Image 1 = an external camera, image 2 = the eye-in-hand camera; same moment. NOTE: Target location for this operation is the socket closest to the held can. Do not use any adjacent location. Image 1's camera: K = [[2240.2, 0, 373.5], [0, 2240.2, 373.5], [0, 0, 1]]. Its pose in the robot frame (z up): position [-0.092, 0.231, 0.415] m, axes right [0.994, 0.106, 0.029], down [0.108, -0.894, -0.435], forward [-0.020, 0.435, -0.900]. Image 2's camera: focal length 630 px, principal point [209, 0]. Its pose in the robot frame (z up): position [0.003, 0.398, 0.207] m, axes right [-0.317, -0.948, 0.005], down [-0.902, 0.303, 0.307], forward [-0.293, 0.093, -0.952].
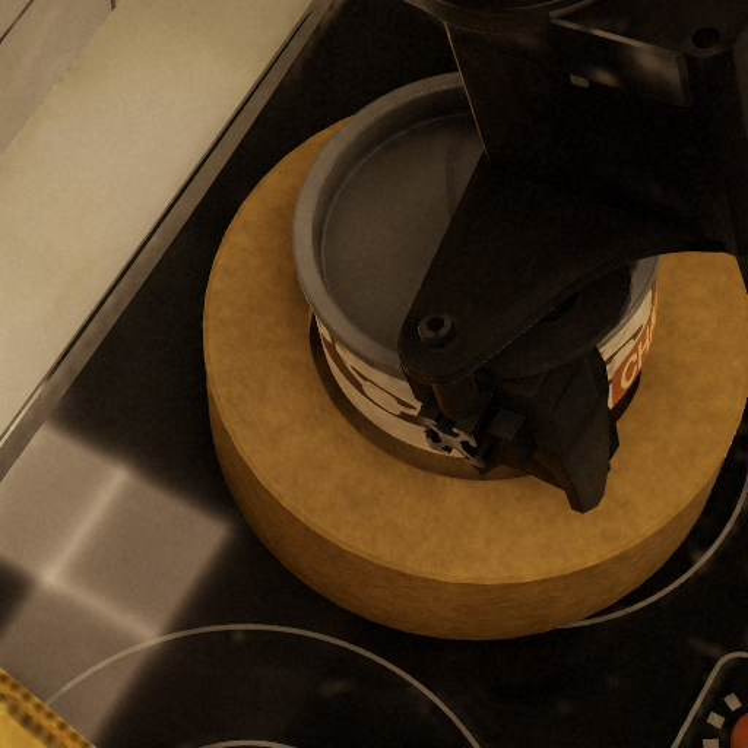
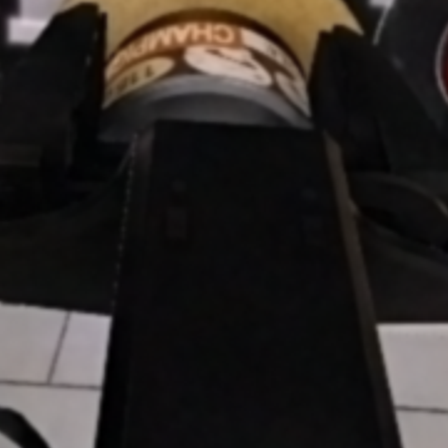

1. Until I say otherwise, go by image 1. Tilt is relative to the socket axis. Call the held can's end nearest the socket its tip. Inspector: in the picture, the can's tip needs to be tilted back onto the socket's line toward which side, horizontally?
Left
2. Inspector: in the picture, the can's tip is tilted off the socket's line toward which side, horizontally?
Right
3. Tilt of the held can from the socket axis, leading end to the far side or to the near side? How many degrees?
Near side, 1°
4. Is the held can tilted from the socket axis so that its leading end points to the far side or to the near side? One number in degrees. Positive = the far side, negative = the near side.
-1
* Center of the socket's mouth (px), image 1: [479, 323]
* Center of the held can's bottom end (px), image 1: [486, 308]
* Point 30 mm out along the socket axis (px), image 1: [490, 246]
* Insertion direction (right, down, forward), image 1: [-0.03, 0.43, 0.90]
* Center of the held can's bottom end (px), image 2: [201, 116]
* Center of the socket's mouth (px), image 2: [203, 109]
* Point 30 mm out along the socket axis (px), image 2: [203, 165]
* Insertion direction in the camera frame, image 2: [0.00, -0.31, 0.95]
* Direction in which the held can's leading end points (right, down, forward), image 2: [-0.02, -0.44, 0.90]
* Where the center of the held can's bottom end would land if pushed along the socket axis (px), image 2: [201, 107]
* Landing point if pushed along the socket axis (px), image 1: [484, 322]
